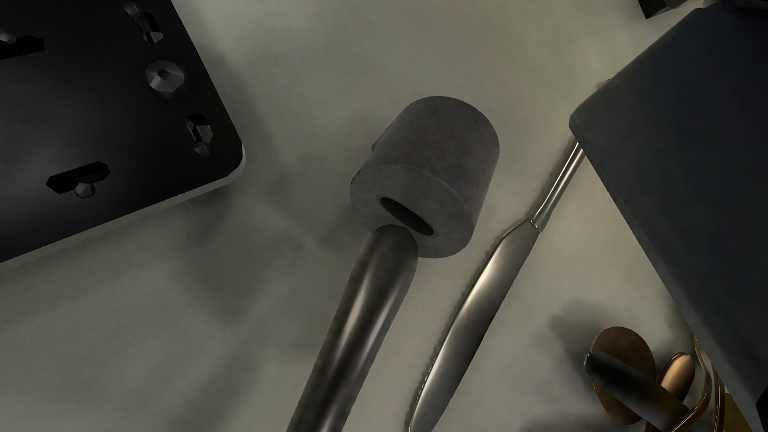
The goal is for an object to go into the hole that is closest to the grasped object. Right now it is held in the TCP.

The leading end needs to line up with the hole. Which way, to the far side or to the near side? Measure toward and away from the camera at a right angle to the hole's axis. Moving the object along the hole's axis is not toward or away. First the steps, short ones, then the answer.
Leading end at (402, 229), hole at (406, 216)
Gap along the axis ≈ 3.1 mm
Pushed straight in, it lands at (406, 222)
Its miss has a component of 5.3 px to the far side
Scale that way ≈ 2.01 px/mm
Offset = 5.3 / 2.01 = 2.6 mm
So: Near side
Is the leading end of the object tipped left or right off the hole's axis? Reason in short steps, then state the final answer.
Leading end at (402, 229)
30 mm back along its center line: (363, 321)
If it were straight, that would be at (356, 317)
The difference has a component of 7.6 px right
At about 4.06 px/mm, that's 7.6 / 4.06 = 1.9 mm
Its back end leans asin(1.9 / 30) = 4° that way, so its leading end points left
So: Left
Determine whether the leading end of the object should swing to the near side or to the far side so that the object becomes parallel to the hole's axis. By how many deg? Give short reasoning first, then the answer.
If it were straight, the object would be seen about 55° from end-on
It's seen about 55° from end-on
Its back end leans 55 - 55 = 0°
So: 0°
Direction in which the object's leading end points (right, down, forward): [0.35, -0.73, 0.59]
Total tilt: 4°
